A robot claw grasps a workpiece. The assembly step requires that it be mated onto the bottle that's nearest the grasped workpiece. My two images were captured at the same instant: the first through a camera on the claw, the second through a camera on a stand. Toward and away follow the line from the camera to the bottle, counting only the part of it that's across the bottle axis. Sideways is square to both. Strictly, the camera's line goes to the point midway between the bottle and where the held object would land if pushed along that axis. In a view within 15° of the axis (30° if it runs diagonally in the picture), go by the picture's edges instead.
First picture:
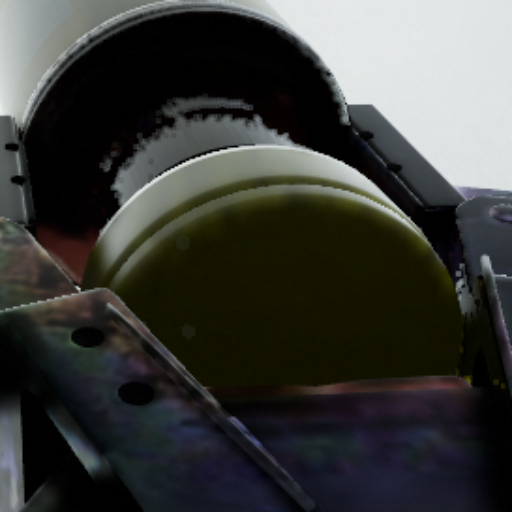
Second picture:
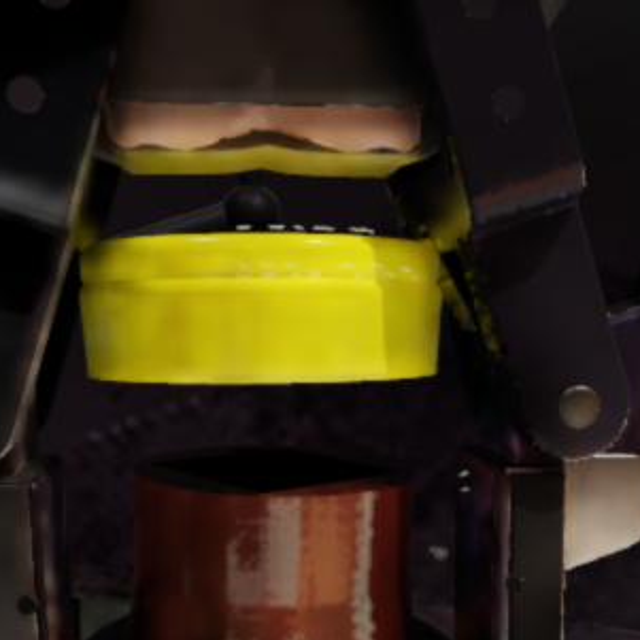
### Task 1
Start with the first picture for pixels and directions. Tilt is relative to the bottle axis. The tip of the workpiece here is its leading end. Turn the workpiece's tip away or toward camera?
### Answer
toward

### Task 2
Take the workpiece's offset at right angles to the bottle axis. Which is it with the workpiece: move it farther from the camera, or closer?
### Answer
Move it farther from the camera, 1.7 mm.
